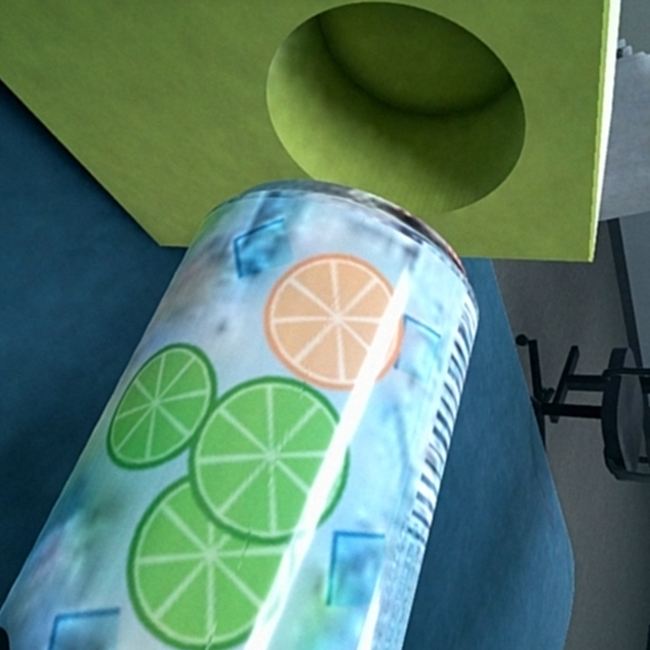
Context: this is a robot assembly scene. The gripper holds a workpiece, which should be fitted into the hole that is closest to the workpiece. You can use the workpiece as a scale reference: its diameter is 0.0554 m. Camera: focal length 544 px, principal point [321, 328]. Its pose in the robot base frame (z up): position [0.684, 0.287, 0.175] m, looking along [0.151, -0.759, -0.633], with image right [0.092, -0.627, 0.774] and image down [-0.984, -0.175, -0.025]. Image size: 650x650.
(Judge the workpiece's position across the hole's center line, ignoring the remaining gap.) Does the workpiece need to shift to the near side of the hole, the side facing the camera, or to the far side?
near

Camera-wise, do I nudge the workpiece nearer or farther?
nearer

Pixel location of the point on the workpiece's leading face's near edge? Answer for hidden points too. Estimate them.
[370, 189]

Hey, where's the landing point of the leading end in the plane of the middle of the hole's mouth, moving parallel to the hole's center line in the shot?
[386, 140]

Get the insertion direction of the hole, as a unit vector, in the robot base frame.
[0.94, -0.35, 0.00]

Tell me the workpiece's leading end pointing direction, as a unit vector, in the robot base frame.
[0.93, -0.36, 0.01]

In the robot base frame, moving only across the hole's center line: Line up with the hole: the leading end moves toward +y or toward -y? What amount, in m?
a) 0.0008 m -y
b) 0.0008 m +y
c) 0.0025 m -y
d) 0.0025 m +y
d

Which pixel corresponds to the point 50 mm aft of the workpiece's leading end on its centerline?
[249, 517]

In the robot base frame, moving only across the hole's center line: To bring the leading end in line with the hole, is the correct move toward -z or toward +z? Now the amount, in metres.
+z, 0.0020 m

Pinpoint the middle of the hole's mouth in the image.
[388, 129]

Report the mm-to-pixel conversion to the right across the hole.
4.6

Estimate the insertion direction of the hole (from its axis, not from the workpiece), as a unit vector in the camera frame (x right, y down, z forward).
[0.30, -0.86, 0.41]

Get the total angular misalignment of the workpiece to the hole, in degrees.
1°
